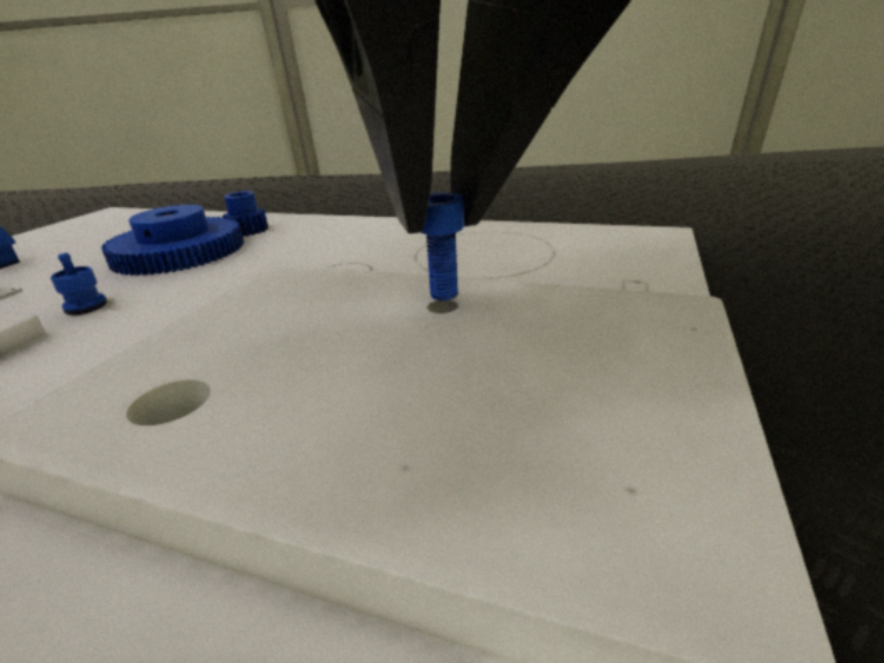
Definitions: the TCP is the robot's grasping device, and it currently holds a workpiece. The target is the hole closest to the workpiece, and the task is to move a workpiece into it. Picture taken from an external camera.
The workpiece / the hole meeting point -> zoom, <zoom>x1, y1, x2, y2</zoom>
<zoom>380, 170, 540, 330</zoom>
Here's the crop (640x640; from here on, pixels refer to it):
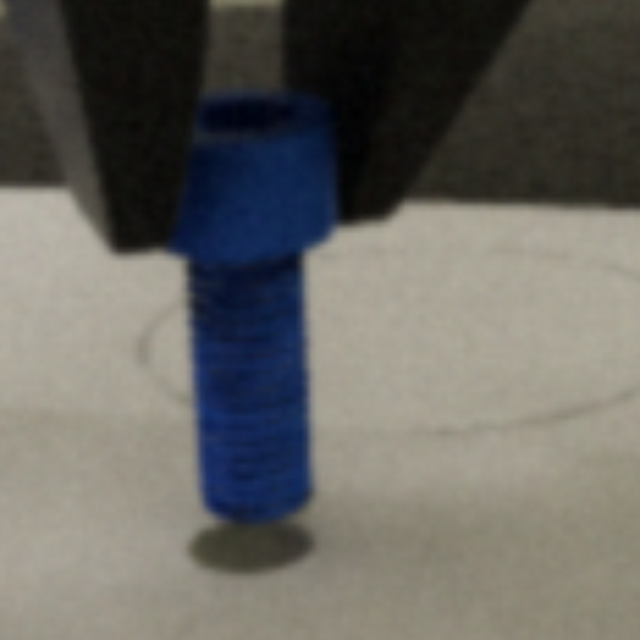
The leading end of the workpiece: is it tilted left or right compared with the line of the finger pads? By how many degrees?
right, 3 degrees
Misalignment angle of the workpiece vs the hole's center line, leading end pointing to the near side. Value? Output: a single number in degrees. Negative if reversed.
-3
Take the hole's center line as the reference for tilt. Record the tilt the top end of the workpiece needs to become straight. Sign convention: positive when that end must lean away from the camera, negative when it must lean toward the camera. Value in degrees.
3°
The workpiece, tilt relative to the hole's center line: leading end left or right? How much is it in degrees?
left, 1 degree
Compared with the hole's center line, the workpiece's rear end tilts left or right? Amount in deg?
right, 1 degree
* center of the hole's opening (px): (250, 544)
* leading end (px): (256, 496)
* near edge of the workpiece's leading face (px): (258, 523)
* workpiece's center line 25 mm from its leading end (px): (239, 163)
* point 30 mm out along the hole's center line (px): (222, 132)
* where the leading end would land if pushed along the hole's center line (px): (258, 529)
